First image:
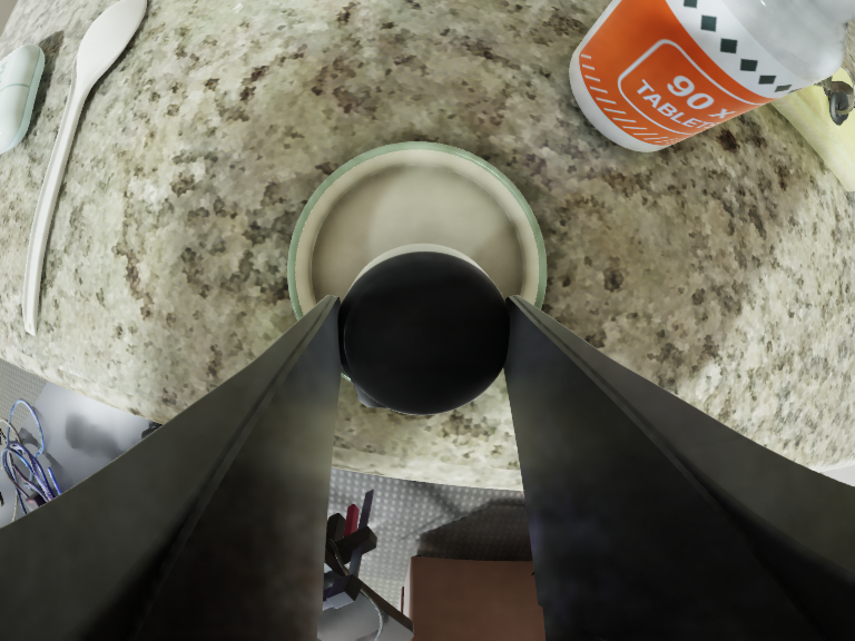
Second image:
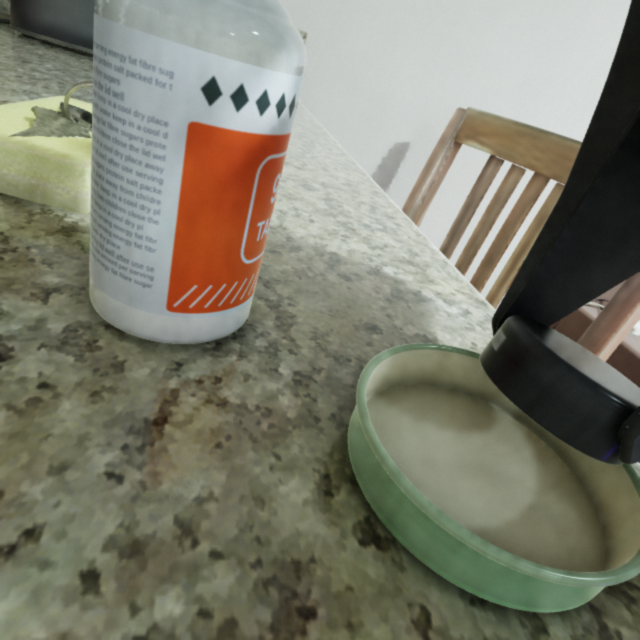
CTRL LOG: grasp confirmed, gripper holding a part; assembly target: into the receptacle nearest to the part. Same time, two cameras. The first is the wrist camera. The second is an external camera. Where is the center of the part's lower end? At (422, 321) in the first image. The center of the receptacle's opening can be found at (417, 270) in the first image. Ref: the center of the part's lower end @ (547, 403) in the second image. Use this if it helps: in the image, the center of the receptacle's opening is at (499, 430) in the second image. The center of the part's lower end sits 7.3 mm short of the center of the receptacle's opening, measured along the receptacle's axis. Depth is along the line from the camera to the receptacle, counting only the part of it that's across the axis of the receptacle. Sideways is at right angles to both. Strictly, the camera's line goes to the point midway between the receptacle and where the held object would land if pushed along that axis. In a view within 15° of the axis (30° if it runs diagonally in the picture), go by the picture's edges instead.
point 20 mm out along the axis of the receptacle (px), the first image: (417, 270)
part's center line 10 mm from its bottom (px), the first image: (423, 336)
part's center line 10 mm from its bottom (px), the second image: (574, 373)
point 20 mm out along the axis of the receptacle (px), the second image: (541, 368)
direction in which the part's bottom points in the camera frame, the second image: [-0.47, 0.80, 0.37]
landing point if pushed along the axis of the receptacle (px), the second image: (533, 424)
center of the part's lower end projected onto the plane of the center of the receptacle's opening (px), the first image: (422, 317)
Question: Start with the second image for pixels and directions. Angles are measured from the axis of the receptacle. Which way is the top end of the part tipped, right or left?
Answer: It's tipped right.
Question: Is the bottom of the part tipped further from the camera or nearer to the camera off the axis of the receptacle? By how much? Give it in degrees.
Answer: nearer, 12°
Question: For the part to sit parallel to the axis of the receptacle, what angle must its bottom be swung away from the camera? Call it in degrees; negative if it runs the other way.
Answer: 12
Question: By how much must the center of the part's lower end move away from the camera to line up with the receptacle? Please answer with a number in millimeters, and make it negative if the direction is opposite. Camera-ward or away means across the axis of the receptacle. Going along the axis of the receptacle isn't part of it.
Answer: -11.7
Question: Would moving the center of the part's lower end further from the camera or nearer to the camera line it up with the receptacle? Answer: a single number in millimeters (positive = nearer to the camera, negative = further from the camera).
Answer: 11.7
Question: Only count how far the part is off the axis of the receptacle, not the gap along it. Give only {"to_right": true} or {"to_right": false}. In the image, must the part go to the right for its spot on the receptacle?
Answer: {"to_right": false}
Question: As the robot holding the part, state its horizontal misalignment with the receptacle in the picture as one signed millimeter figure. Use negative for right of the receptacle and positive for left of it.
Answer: -5.4 mm
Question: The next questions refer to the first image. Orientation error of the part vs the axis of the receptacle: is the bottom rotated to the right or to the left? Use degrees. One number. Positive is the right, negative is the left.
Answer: -1
